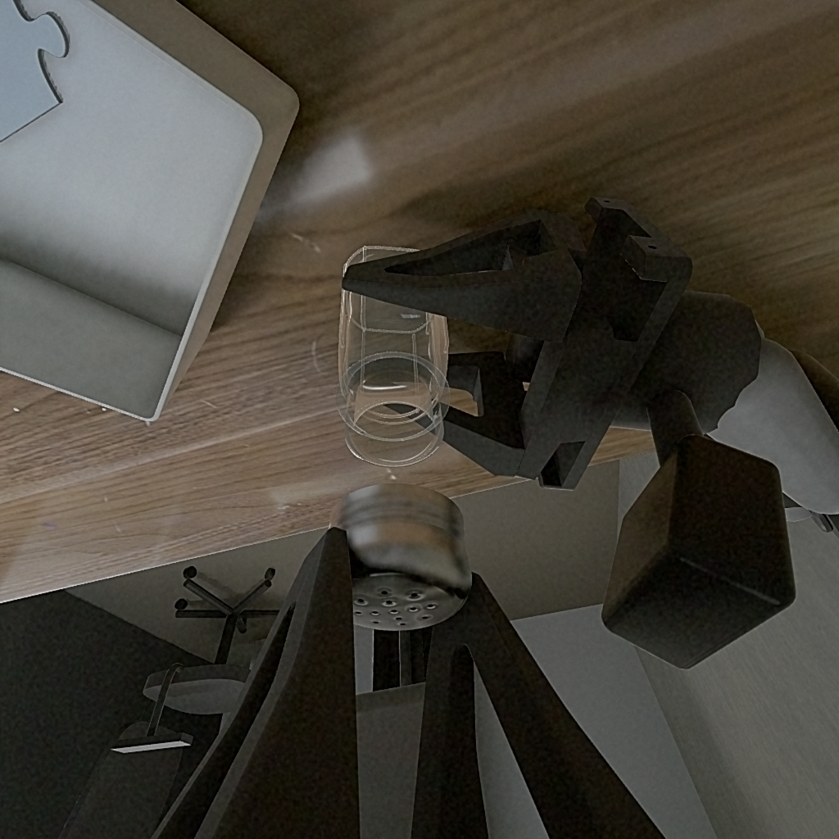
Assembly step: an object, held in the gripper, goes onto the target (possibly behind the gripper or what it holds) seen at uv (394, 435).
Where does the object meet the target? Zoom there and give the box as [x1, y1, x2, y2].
[260, 300, 580, 620]
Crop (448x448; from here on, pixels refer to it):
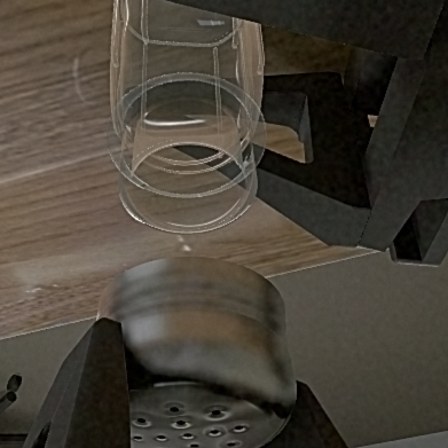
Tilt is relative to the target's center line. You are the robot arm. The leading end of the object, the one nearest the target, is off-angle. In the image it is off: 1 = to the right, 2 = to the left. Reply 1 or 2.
1
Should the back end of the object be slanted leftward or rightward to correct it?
It should be slanted rightward.
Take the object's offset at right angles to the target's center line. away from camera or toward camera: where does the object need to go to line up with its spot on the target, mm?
toward camera, 1.8 mm
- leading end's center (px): [192, 314]
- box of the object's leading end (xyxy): [98, 255, 284, 362]
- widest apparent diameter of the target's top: 139 px
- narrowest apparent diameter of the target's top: 98 px
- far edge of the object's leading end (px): [193, 362]
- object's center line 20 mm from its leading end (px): [188, 426]
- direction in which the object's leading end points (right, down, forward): [-0.01, -0.67, 0.74]
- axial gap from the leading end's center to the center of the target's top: 30.1 mm
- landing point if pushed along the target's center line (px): [189, 194]
